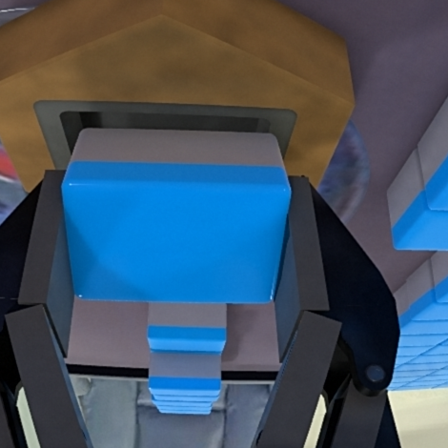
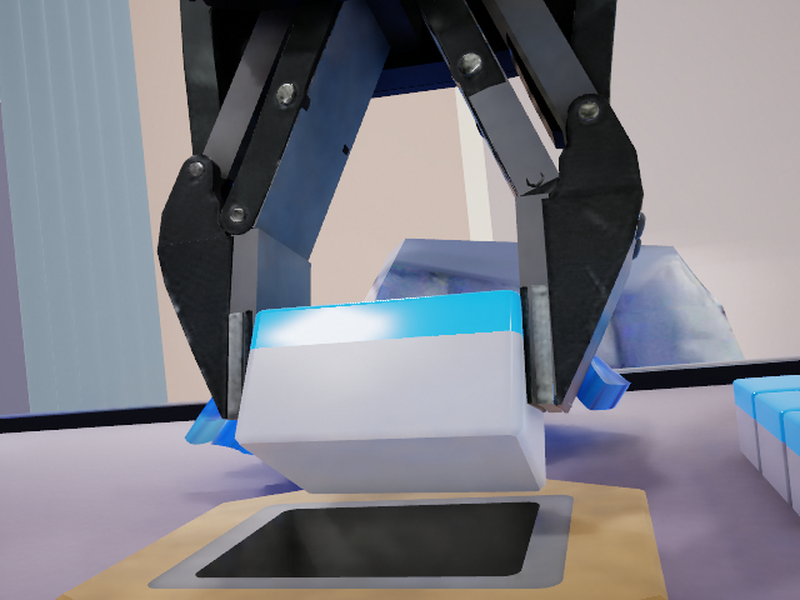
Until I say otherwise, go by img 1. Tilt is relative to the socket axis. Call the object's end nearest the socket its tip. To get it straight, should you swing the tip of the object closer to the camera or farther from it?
closer

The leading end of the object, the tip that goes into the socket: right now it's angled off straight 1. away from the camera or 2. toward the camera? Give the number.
1

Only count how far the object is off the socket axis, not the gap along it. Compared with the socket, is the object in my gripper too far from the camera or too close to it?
It's too close to the camera.

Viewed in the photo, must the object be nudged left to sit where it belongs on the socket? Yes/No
Yes

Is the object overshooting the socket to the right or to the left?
right
